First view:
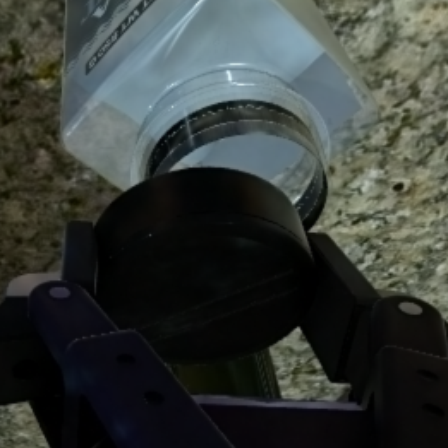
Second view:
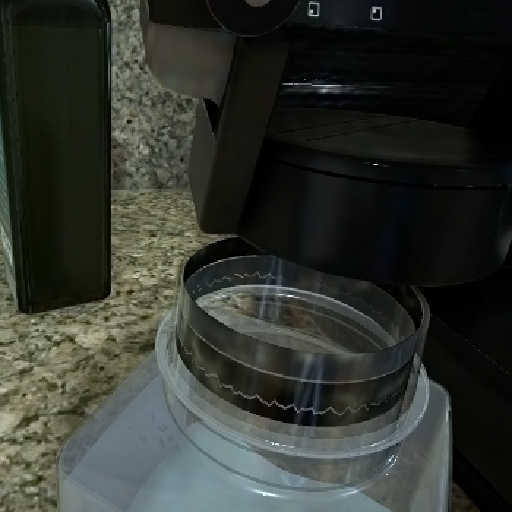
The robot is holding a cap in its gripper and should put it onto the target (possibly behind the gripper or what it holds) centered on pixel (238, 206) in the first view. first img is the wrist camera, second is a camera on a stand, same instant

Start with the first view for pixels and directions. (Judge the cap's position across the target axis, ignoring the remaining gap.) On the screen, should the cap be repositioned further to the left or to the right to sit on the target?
It should be repositioned further to the right.
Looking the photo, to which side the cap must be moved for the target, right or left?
Right
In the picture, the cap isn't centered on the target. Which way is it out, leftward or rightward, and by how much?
Leftward, 13.7 mm
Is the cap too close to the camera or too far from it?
Too far
